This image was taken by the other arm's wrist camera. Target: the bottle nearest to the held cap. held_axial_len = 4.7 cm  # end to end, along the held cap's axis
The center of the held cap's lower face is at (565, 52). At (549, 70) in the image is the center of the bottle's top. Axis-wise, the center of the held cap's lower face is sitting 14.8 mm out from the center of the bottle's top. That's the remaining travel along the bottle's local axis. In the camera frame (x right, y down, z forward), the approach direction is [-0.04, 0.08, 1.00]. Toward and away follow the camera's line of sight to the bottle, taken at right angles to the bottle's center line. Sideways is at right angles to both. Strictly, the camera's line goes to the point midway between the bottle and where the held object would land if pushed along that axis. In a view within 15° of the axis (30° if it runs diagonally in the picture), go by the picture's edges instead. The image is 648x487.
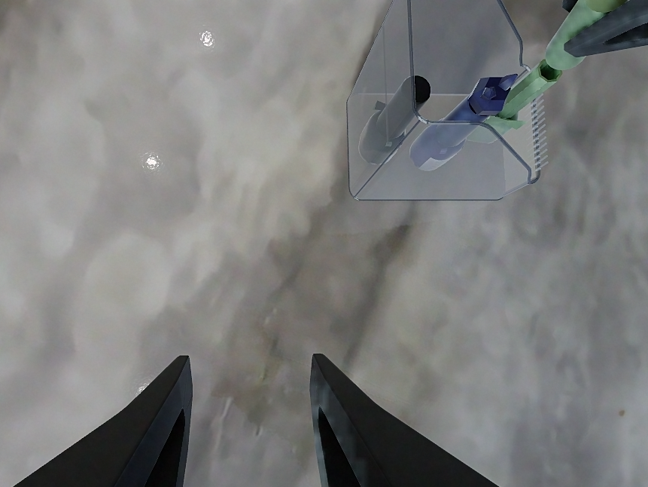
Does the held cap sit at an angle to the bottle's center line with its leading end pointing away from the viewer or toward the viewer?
Away
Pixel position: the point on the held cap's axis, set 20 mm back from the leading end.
(581, 30)
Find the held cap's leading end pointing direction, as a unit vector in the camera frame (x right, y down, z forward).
[0.31, 0.01, 0.95]
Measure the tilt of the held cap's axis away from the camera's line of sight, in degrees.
32
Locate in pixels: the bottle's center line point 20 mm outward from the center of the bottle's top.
(576, 47)
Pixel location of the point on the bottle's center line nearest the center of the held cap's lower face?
(569, 54)
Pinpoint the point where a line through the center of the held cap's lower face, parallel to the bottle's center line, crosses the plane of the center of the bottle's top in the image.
(546, 68)
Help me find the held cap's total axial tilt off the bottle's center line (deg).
20
